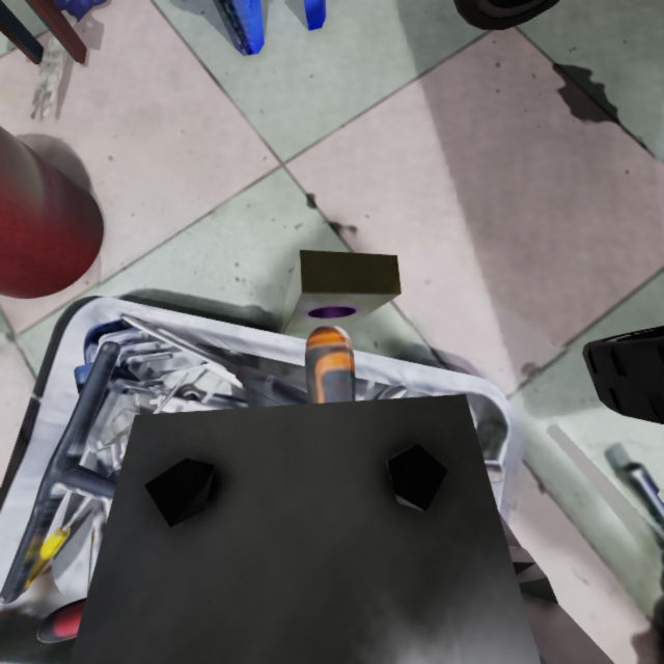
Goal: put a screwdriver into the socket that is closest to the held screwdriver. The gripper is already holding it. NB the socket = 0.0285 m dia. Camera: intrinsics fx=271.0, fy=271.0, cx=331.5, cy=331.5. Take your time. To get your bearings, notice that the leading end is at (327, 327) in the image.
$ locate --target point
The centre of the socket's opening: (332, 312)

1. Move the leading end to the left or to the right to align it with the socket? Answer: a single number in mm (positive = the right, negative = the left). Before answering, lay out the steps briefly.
Leading end at (327, 327), socket at (332, 312)
Gap along the axis ≈ 8.3 mm
Pushed straight in, it lands at (326, 313)
Its miss has a component of 5.3 px to the left
Scale that way ≈ 1.69 px/mm
Offset = 5.3 / 1.69 = 3.1 mm
=> +3.1
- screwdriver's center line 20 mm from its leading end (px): (329, 361)
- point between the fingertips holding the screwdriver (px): (335, 460)
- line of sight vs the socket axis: 77°
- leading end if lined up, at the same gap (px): (333, 326)
